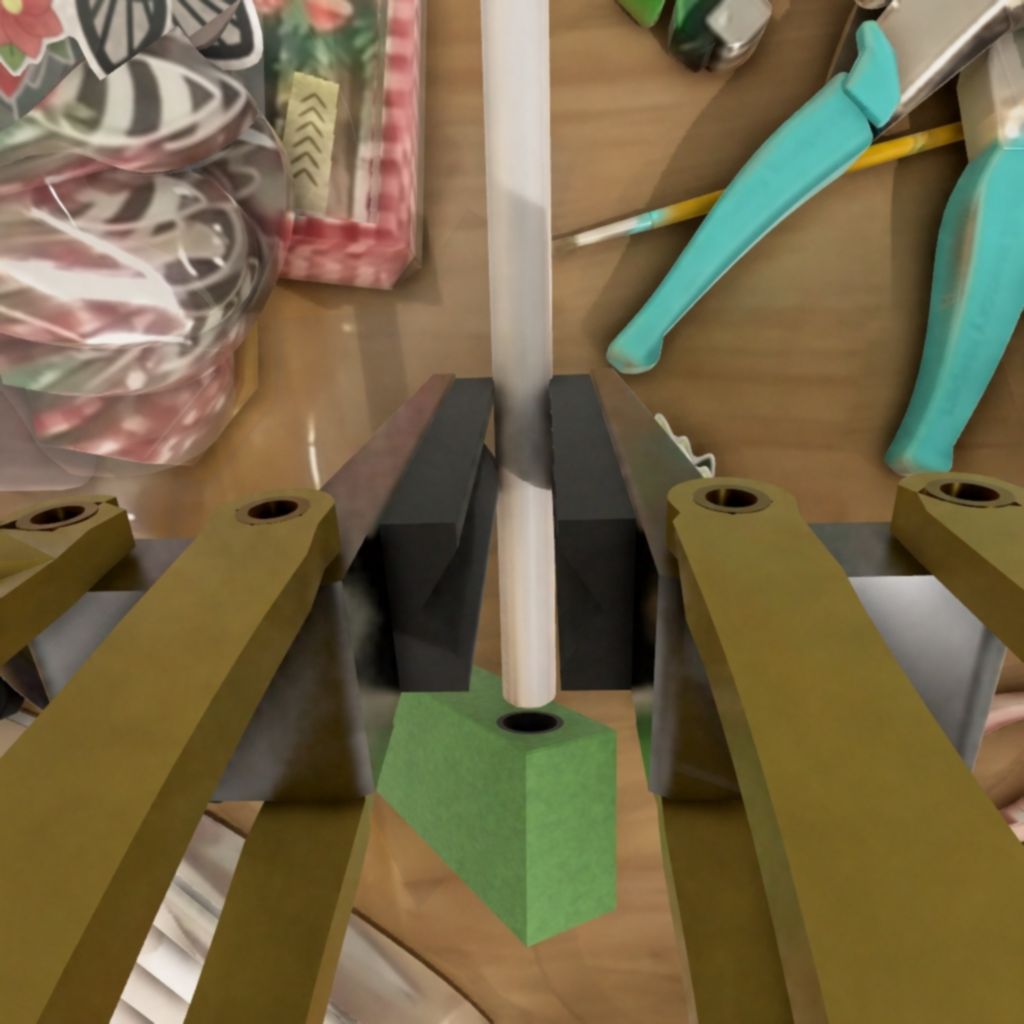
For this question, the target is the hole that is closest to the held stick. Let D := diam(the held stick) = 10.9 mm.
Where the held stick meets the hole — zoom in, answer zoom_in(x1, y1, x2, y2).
zoom_in(300, 510, 650, 860)
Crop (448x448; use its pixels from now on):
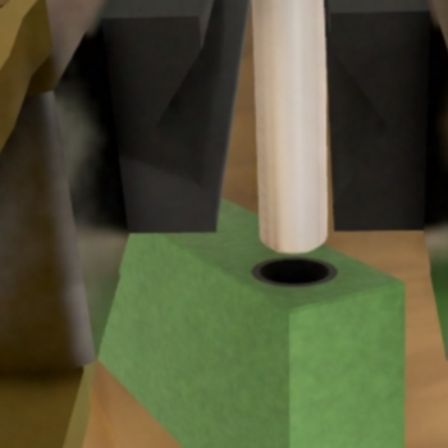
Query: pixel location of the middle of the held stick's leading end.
(293, 238)
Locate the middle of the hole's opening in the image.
(294, 271)
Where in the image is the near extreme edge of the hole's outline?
(294, 283)
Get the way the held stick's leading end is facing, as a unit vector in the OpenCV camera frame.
[0.03, 0.97, 0.26]
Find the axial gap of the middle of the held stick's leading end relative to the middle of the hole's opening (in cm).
0.7
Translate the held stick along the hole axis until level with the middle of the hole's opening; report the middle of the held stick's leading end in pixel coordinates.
(293, 279)
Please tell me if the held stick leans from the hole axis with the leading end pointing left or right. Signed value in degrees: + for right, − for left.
1
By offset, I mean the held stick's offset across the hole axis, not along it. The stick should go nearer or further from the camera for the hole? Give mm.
Further, 4 mm.
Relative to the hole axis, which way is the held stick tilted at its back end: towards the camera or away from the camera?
towards
